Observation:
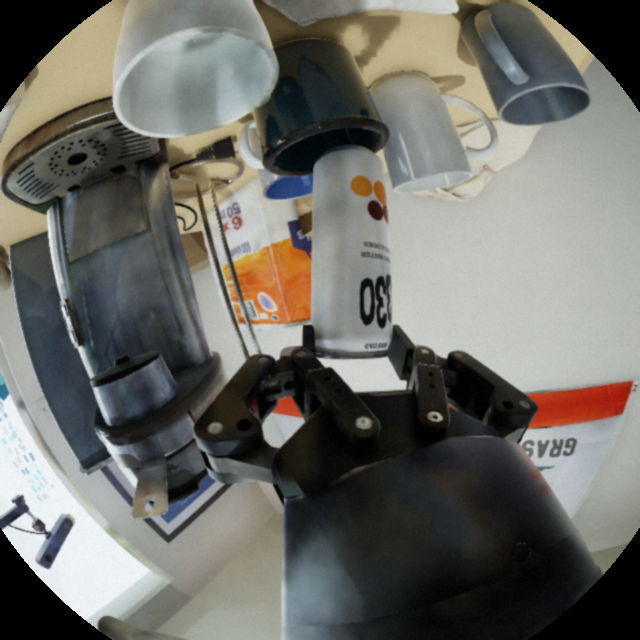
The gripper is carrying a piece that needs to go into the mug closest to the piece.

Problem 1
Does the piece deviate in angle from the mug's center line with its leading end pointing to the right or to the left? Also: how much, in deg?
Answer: Right, 11°
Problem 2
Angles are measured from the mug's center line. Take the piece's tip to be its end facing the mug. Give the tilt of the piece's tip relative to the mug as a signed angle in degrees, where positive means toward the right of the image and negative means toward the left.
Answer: +11°
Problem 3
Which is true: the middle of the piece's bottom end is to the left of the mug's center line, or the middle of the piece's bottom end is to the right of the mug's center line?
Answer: Right
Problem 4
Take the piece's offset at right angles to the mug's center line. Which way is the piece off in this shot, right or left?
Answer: It's off to the right.
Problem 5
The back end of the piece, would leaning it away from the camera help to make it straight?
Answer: Yes
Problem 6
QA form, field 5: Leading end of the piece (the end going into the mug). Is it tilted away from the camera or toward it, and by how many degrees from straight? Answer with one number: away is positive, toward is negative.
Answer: 20°
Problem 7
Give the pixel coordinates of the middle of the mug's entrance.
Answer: (327, 153)
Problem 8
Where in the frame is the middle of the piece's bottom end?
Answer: (348, 162)
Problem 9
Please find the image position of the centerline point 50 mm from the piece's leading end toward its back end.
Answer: (351, 217)
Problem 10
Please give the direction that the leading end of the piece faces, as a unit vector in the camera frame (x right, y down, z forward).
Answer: [-0.01, -1.00, 0.06]
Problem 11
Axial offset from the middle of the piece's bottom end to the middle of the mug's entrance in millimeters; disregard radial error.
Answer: 12.3 mm
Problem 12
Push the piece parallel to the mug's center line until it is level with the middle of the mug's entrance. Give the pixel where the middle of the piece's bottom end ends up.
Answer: (343, 148)
